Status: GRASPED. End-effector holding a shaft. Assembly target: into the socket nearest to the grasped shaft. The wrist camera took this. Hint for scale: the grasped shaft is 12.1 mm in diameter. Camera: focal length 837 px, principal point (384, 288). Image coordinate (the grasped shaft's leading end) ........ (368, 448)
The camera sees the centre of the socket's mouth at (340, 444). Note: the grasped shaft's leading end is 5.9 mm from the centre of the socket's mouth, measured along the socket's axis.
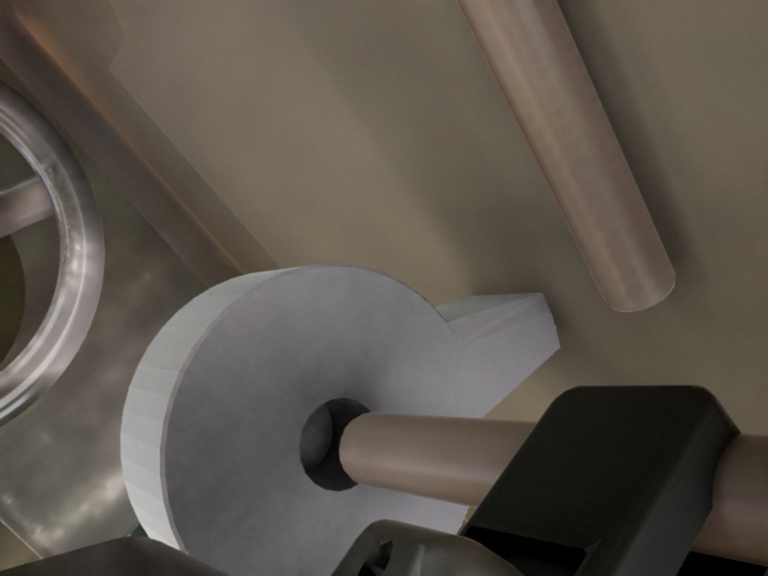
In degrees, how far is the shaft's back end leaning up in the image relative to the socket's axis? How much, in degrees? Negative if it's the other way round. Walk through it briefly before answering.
Leading end at (368, 448)
50 mm back along its center line: (587, 476)
If it were straight, that would be at (584, 501)
The difference has a component of 25.2 px up in the image
At about 8.63 px/mm, that's 25.2 / 8.63 = 2.9 mm
Its back end leans asin(2.9 / 50) = 3° that way, so its leading end points down in the image
Answer: 3
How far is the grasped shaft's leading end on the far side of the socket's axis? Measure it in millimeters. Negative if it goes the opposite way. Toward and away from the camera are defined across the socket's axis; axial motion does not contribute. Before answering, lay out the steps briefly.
Leading end at (368, 448), socket at (340, 444)
Gap along the axis ≈ 5.9 mm
Pushed straight in, it lands at (350, 444)
Its miss has a component of 9.6 px away from the camera
Scale that way ≈ 4.98 px/mm
Offset = 9.6 / 4.98 = 1.9 mm
Answer: 1.9
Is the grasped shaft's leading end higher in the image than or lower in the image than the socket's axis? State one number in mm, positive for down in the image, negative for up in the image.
-0.4
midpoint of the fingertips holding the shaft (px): (687, 455)
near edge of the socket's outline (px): (300, 434)
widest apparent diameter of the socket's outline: 94 px
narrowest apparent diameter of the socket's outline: 79 px
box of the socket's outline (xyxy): [299, 397, 380, 491]
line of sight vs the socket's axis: 30 deg
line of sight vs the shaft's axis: 31 deg
